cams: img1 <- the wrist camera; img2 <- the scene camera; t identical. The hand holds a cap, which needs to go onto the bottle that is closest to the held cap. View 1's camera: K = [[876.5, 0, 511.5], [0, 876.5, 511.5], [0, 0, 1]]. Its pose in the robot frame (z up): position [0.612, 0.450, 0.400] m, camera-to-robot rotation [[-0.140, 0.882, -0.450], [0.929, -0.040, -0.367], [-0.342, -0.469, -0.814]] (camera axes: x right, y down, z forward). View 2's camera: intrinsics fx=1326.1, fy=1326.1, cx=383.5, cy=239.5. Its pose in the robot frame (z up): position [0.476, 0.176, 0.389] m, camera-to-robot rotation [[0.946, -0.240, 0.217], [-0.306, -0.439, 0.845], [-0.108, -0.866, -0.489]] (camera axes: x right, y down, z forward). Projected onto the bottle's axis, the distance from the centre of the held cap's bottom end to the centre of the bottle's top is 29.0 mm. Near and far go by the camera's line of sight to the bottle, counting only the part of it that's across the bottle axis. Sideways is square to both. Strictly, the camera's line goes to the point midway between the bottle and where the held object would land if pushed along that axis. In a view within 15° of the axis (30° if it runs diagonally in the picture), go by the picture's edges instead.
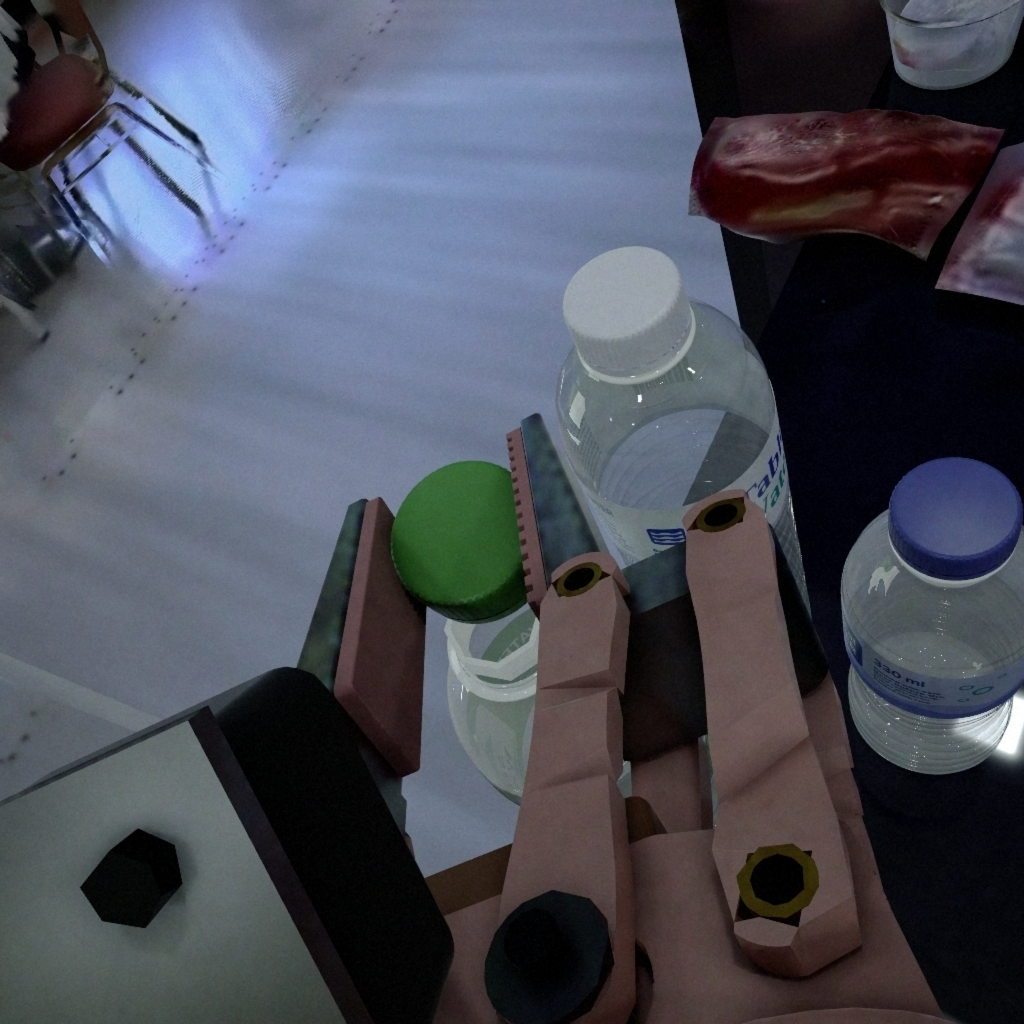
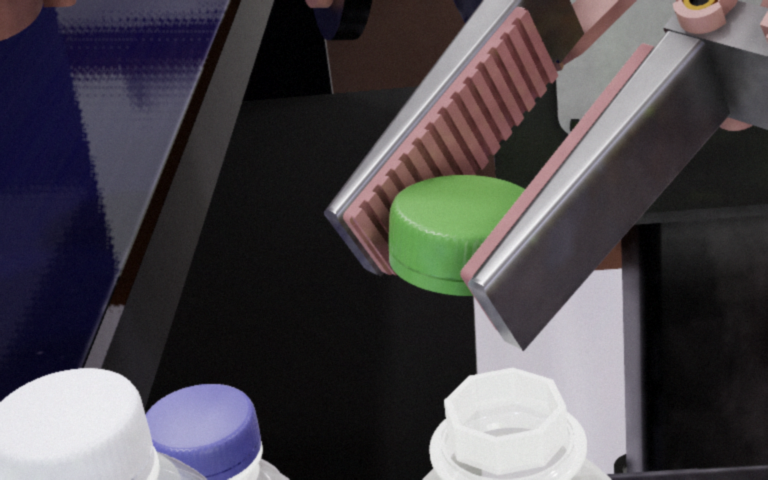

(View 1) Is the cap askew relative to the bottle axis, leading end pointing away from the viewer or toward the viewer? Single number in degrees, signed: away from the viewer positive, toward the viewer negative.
5.5

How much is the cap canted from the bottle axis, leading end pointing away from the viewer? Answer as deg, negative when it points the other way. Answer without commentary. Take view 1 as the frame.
5.5

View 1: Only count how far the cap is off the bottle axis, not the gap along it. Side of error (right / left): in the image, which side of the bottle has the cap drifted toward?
Right

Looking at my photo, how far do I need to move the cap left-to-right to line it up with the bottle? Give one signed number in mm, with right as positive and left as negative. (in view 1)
-7.6 mm

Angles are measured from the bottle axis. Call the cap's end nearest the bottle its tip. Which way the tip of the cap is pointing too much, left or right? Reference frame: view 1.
It points too much to the right.

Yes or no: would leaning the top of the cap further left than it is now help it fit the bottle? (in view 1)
no

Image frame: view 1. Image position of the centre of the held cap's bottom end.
(482, 550)

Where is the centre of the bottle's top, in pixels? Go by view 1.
(493, 617)

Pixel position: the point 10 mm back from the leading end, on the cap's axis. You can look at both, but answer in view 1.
(461, 532)

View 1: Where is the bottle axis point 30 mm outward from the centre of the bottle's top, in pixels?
(438, 560)

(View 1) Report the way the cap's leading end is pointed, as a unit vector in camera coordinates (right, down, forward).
[0.34, 0.36, 0.87]

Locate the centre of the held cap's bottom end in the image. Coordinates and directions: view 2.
(465, 259)

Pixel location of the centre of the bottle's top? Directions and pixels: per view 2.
(504, 403)

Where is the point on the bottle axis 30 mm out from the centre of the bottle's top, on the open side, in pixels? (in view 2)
(494, 272)

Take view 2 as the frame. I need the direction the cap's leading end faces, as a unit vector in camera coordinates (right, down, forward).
[-0.01, 0.90, 0.44]

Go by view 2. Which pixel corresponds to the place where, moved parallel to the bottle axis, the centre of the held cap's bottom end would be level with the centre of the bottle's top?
(476, 383)

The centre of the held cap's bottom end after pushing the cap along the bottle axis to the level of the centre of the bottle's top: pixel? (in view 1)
(531, 607)

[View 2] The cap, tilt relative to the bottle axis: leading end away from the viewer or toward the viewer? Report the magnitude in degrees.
Toward, 3.2°

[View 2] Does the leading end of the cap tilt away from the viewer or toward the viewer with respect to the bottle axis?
Toward
